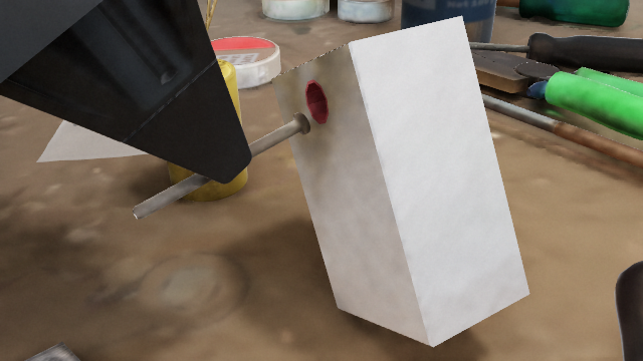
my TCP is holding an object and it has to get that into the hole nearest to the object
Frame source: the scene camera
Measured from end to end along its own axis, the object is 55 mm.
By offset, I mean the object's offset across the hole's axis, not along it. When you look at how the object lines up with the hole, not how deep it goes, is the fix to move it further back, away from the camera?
No
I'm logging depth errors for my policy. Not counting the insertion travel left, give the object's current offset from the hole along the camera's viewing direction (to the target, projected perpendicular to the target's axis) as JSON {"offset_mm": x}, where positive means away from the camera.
{"offset_mm": 4}
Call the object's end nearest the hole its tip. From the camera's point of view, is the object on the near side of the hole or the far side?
The far side.
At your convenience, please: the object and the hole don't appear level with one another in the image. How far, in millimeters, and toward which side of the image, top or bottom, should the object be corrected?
Toward the top, 4 mm
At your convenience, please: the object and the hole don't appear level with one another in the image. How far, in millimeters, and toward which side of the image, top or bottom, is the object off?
Toward the bottom, 4 mm
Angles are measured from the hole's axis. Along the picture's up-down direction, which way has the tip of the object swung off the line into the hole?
Upward
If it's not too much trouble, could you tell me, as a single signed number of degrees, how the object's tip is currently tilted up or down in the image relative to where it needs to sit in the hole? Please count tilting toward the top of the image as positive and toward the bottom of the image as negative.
+11°
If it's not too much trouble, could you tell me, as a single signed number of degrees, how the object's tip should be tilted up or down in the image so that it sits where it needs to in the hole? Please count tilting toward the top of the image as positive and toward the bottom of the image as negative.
-11°
